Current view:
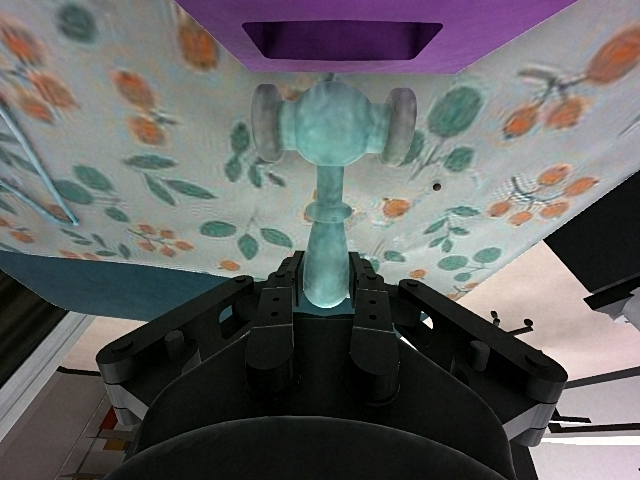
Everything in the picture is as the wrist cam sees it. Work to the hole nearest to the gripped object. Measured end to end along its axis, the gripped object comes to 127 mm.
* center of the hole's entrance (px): (339, 44)
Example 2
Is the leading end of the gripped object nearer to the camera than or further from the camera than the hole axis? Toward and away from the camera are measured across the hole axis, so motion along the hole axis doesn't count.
further
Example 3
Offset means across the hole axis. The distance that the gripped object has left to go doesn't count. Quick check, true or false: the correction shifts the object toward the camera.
True
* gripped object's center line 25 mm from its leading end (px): (331, 141)
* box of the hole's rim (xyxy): [236, 19, 449, 61]
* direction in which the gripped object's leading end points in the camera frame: [0.03, -0.91, -0.40]
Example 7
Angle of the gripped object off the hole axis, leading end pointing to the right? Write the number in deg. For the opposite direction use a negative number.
0.4
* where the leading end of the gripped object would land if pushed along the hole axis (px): (335, 48)
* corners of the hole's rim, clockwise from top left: (236, 19), (449, 20), (411, 61), (266, 60)
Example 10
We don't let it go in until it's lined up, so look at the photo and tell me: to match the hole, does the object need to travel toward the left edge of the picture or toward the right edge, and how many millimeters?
Toward the right edge, 1.7 mm
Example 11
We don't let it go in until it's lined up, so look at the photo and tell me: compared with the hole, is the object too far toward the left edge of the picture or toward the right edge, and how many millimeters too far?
Toward the left edge, 1.7 mm
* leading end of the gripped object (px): (334, 82)
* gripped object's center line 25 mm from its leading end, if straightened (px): (331, 141)
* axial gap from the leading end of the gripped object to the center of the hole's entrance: 12.4 mm
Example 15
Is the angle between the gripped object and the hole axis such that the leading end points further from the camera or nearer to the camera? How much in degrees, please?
0.9 degrees nearer
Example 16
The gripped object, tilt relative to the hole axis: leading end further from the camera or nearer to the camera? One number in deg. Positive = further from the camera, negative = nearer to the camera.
-0.9
